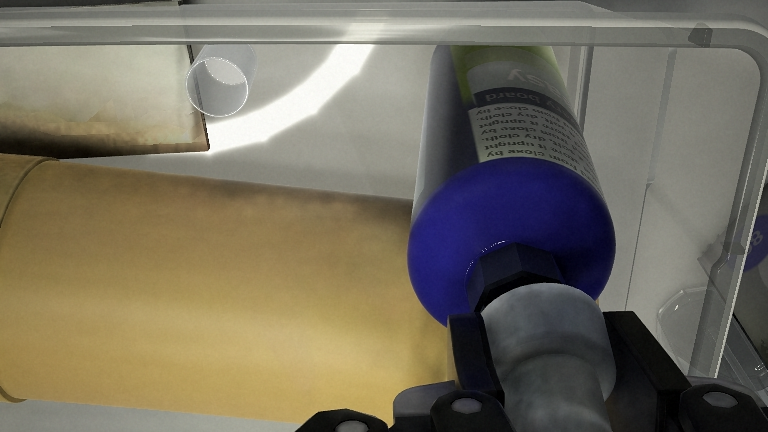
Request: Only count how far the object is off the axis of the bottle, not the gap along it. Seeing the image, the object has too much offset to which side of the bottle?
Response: The right

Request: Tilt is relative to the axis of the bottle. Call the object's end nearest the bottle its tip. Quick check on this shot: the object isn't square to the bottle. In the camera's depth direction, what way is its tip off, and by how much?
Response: Toward the camera, 5.9°

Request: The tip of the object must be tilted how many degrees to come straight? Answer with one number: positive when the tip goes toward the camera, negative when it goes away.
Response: -5.9°
